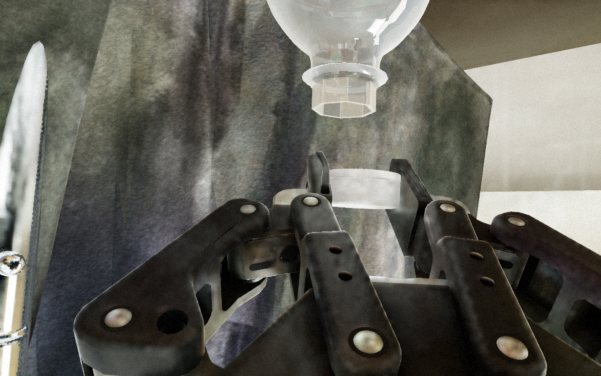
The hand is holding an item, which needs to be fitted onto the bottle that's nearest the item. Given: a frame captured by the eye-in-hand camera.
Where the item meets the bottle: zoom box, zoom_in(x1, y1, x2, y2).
zoom_in(290, 70, 480, 260)
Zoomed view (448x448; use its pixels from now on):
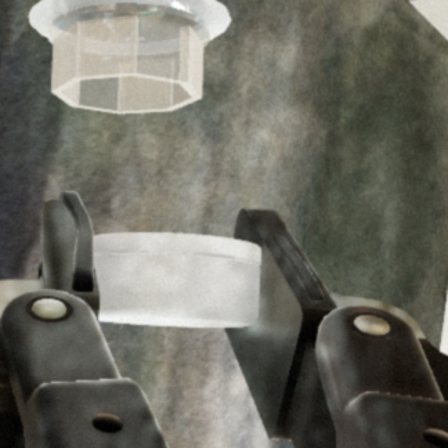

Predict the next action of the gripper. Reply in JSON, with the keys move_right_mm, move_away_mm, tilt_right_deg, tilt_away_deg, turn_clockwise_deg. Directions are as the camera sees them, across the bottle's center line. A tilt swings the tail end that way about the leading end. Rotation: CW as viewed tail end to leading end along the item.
{"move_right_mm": -7.3, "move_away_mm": -5.4, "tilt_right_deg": 1, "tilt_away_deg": 0, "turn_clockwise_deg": 0}
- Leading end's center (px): [168, 245]
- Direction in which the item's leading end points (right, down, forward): [0.06, -0.99, 0.09]
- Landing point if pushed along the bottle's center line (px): [173, 105]
